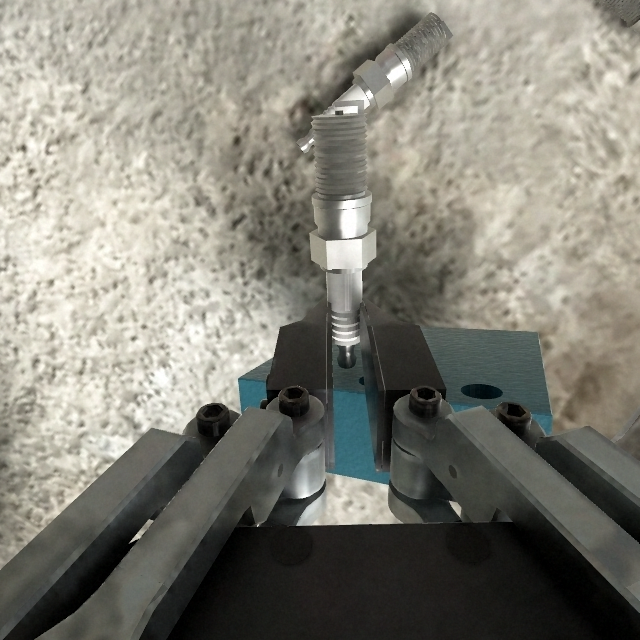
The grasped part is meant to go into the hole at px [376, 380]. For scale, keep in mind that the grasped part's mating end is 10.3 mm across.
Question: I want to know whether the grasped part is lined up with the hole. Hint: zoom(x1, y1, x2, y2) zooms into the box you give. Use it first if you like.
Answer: zoom(270, 250, 430, 410)
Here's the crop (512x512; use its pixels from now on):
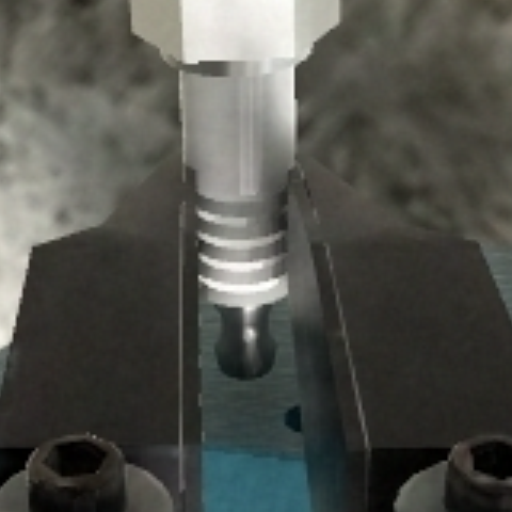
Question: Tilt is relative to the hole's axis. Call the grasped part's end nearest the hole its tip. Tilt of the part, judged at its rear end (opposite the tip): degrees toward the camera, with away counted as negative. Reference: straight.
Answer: 15°
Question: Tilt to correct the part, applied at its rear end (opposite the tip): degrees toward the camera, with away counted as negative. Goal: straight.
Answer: -15°
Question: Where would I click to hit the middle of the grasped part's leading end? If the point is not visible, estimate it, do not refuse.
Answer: [245, 364]
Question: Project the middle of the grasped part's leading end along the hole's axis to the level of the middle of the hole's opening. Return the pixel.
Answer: [247, 393]
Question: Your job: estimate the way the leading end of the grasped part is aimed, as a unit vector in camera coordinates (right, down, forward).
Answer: [0.06, 0.88, 0.47]
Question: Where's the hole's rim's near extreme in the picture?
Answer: [343, 439]
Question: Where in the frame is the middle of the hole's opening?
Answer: [340, 417]
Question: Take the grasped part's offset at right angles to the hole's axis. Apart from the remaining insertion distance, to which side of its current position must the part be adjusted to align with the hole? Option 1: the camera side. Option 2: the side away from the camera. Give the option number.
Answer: 1
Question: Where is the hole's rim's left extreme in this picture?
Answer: [282, 418]
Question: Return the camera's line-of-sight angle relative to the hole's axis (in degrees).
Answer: 69
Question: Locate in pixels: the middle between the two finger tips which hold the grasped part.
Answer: [237, 174]
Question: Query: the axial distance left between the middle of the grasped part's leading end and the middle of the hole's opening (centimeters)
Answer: 0.3
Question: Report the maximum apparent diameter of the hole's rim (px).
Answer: 116
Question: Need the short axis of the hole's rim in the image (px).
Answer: 42
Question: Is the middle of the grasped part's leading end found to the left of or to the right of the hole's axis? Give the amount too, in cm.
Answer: 0.9 cm left
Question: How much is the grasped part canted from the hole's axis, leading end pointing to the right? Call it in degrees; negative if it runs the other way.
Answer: -1
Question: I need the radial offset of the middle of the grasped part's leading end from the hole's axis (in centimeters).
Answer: 1.2
